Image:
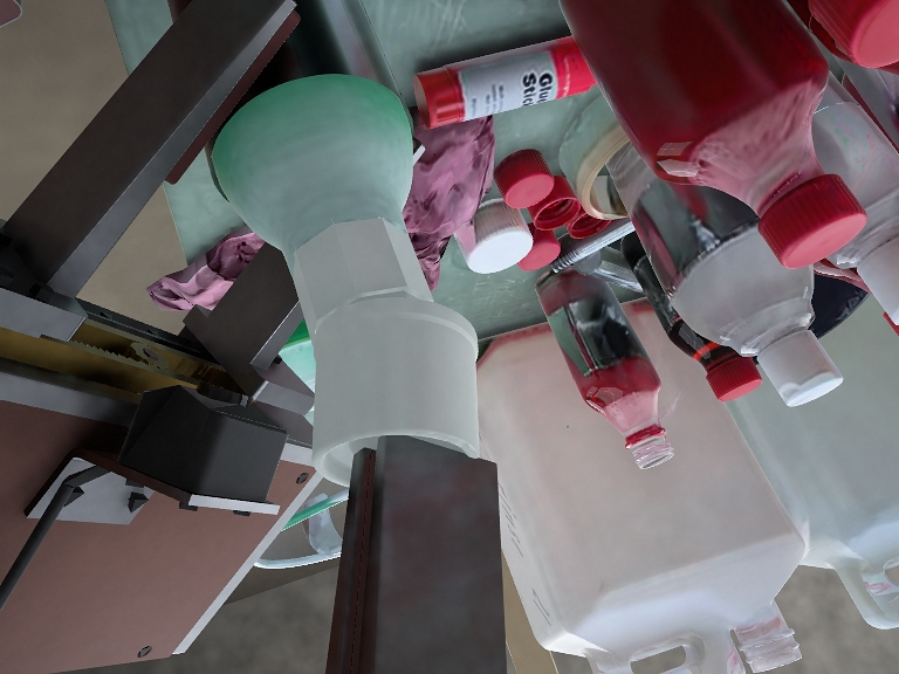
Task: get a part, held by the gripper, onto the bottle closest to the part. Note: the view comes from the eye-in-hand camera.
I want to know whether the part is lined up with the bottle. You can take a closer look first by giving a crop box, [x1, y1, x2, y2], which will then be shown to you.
[180, 200, 490, 510]
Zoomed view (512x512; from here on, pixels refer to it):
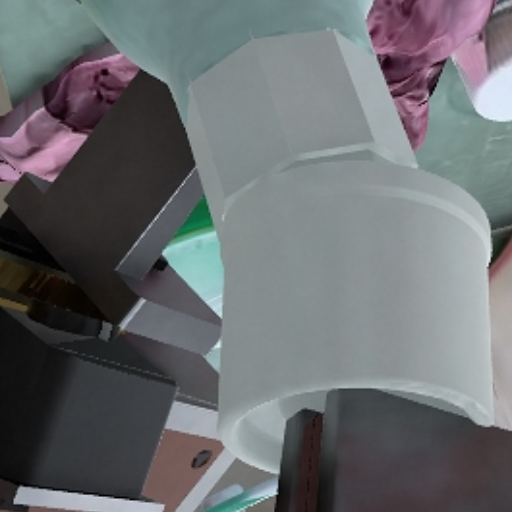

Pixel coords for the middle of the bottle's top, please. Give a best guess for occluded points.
(319, 203)

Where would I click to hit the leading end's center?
(356, 227)

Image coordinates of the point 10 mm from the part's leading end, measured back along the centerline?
(356, 303)

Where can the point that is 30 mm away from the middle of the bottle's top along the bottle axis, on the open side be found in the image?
(396, 428)

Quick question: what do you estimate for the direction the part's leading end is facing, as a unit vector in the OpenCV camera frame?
[-0.04, -0.85, 0.52]

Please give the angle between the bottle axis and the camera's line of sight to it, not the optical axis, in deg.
62°

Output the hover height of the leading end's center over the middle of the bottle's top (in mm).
6.6 mm

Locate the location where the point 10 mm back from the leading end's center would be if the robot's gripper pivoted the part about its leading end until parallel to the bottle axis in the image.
(382, 302)

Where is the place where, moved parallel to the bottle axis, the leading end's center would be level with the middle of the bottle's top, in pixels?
(340, 181)

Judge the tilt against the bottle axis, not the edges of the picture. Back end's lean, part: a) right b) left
b

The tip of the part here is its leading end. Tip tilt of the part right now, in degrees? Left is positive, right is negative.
-17°

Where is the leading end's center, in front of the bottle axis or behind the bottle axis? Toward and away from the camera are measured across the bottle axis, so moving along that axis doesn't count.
In front

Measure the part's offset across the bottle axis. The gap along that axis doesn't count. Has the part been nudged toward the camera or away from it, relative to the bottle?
Toward it

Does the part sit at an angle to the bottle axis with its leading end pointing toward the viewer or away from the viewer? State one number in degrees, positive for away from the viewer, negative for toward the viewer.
6

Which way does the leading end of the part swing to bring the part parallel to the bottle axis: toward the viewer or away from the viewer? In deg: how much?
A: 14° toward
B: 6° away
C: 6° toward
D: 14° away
C

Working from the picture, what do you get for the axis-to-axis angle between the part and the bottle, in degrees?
18°
